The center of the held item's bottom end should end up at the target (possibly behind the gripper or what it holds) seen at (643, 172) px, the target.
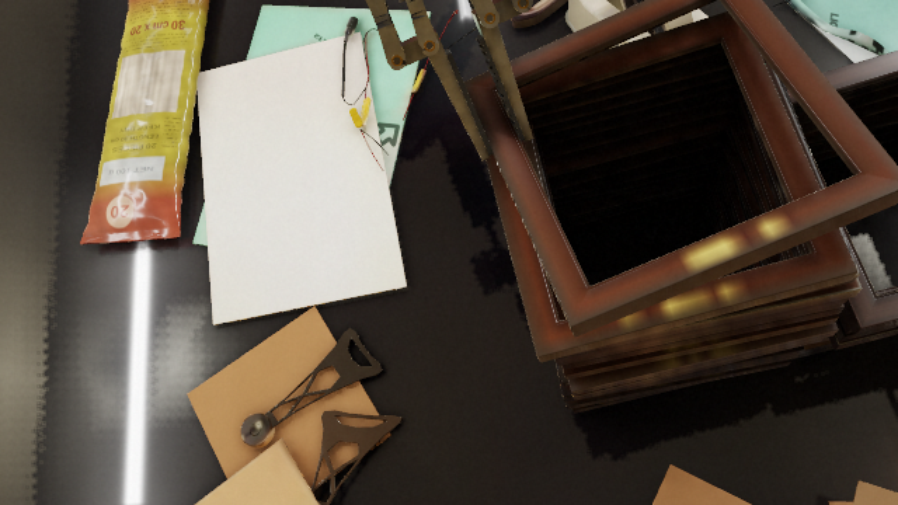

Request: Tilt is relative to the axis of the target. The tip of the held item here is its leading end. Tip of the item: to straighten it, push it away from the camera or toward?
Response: Away
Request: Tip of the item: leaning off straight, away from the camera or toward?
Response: Toward
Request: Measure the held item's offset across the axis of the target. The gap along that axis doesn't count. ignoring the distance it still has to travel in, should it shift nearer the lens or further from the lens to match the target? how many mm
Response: nearer the lens, 7.8 mm
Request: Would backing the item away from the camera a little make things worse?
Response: Yes
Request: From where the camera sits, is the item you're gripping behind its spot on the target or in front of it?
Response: Behind
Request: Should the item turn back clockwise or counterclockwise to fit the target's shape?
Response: clockwise
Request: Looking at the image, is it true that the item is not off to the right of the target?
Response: No
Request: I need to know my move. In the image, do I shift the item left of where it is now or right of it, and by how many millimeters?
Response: Left of it, 8.5 mm
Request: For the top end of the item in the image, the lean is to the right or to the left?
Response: left
